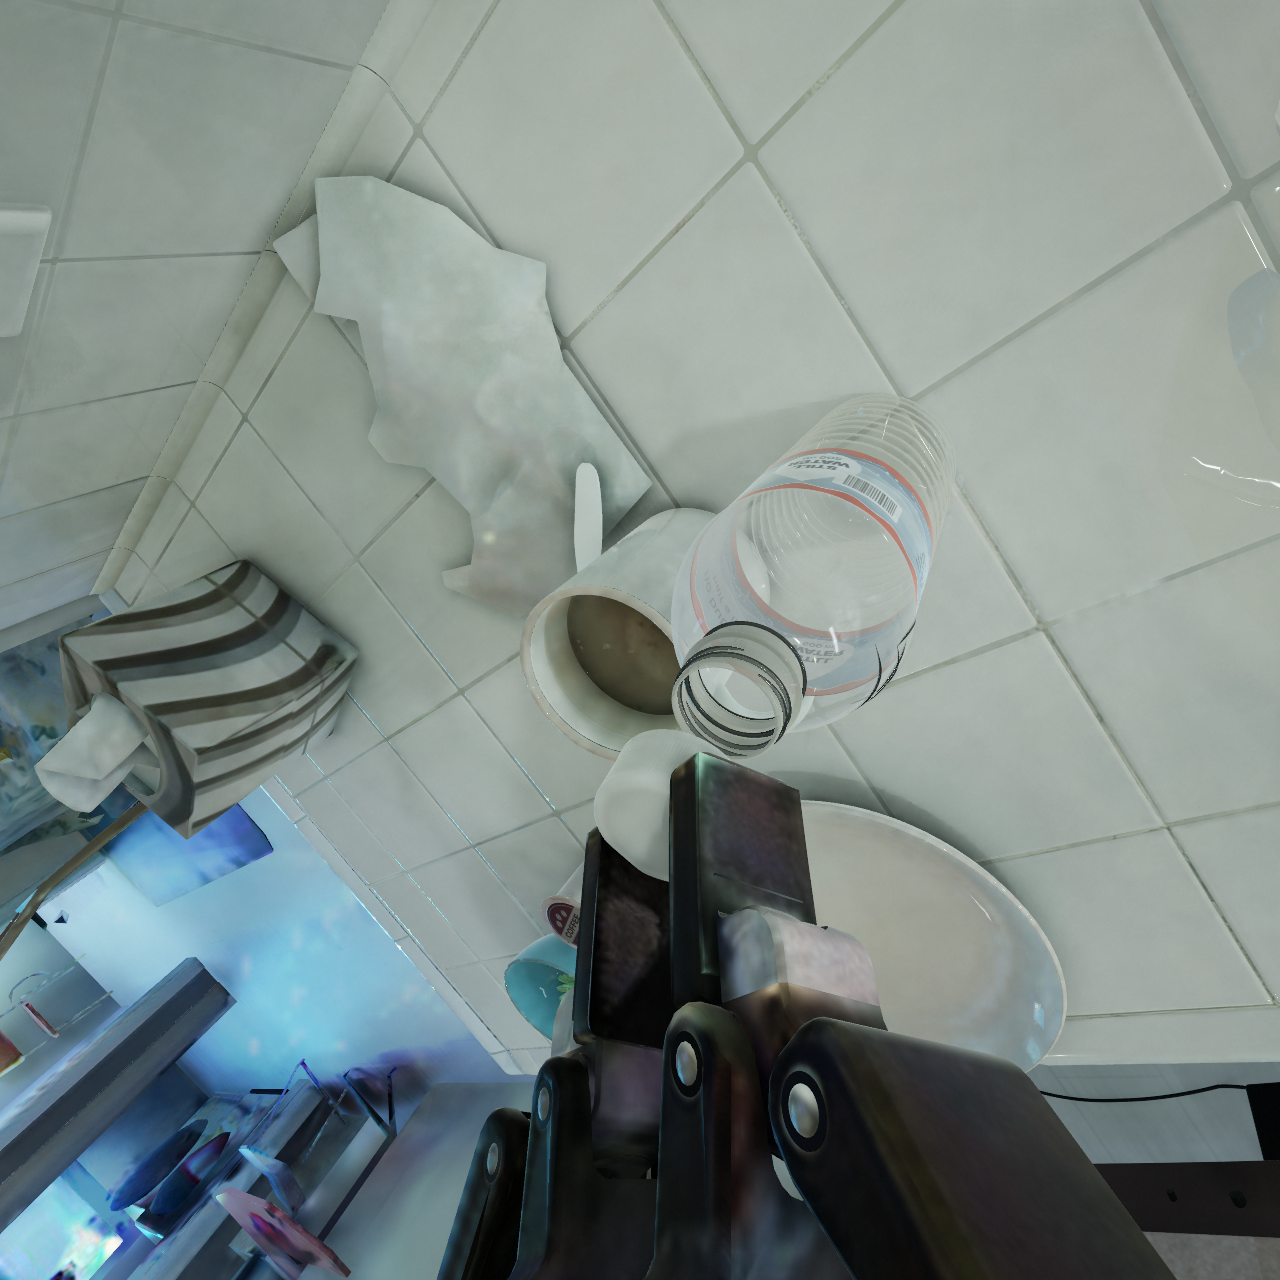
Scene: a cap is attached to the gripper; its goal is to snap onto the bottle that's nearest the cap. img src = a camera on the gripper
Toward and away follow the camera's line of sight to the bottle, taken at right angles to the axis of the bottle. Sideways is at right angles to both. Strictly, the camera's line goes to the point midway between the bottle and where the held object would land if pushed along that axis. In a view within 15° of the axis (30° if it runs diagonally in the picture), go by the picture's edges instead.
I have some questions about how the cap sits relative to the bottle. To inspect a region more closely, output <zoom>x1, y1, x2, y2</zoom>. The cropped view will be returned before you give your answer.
<zoom>550, 640, 810, 900</zoom>
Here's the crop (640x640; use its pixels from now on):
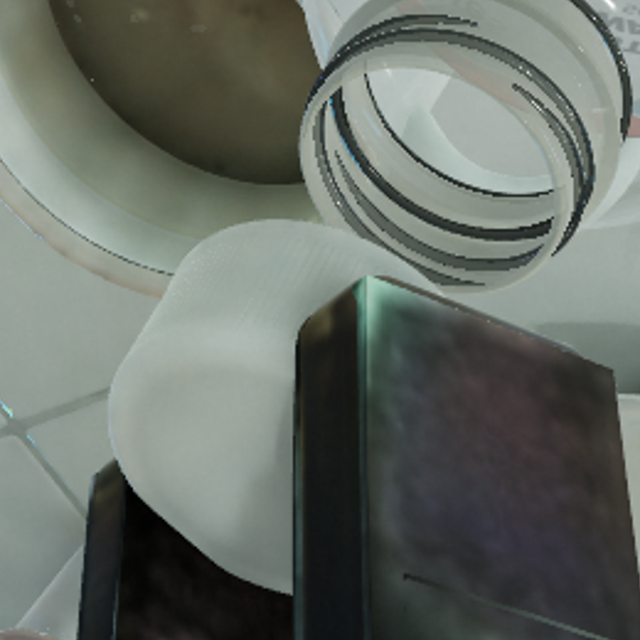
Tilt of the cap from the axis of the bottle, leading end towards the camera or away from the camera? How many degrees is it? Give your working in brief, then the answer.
Leading end at x=325, y=355
10 mm back along its center line: x=277, y=448
If it were straight, that would be at x=271, y=442
The difference has a component of 2.4 px away from the camera
At about 9.34 px/mm, that's 2.4 / 9.34 = 0.3 mm
Its back end leans asin(0.3 / 10) = 2° that way, so its leading end points towards the camera
=> 2° towards
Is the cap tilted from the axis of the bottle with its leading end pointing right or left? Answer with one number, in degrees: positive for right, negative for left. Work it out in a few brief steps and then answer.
Leading end at x=325, y=355
10 mm back along its center line: x=277, y=448
If it were straight, that would be at x=271, y=442
The difference has a component of 7.9 px right
At about 14.24 px/mm, that's 7.9 / 14.24 = 0.6 mm
Its back end leans asin(0.6 / 10) = 3° that way, so its leading end points left
=> -3
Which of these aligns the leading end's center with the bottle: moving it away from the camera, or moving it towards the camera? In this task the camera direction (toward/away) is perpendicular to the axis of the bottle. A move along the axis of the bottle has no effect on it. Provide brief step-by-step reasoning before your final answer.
Leading end at x=325, y=355, bottle at x=427, y=181
Gap along the axis ≈ 21.6 mm
Pushed straight on, it lands at x=422, y=198
Its miss has a component of 16.9 px away from the camera
Scale that way ≈ 9.04 px/mm
Offset = 16.9 / 9.04 = 1.9 mm
=> towards
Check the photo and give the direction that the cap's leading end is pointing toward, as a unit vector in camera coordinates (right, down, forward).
[0.39, -0.51, 0.77]
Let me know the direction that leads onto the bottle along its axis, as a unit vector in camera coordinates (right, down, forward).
[0.43, -0.46, 0.78]
